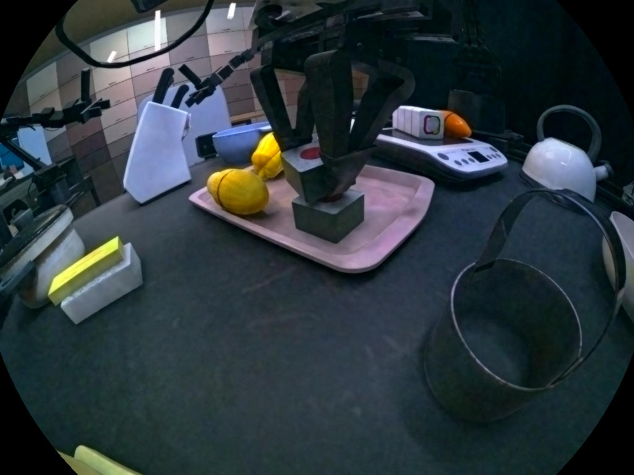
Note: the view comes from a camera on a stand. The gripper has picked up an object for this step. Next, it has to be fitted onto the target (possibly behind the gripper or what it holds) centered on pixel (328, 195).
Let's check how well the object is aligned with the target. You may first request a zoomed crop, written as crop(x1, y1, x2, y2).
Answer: crop(260, 100, 410, 250)
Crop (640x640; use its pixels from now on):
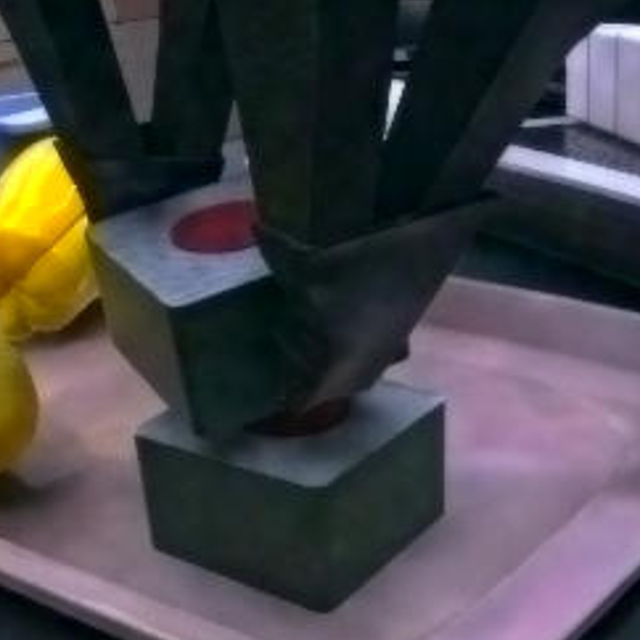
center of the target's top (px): (290, 407)
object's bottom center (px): (254, 349)
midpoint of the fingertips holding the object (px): (224, 352)
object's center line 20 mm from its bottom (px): (234, 235)
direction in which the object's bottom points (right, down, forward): [0.15, 0.72, 0.68]
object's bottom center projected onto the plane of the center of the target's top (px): (258, 393)
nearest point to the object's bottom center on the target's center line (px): (287, 362)
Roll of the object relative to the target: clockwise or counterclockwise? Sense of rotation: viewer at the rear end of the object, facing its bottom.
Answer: clockwise
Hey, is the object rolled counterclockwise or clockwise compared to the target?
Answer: clockwise
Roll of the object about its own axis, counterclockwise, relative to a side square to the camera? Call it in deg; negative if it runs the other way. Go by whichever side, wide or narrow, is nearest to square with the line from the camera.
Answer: 22
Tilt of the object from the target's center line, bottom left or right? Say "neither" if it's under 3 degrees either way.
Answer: right
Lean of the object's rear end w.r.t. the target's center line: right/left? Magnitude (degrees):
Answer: left, 4 degrees
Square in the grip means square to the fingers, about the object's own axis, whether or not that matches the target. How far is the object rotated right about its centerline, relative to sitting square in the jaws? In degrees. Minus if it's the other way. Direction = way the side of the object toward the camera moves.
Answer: -7
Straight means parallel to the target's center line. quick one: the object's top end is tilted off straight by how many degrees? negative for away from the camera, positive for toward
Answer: +9°
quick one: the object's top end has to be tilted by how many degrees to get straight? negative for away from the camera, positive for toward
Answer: -9°
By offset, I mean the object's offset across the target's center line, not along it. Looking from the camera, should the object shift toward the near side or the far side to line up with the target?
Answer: Near side
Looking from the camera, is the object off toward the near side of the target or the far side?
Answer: Far side
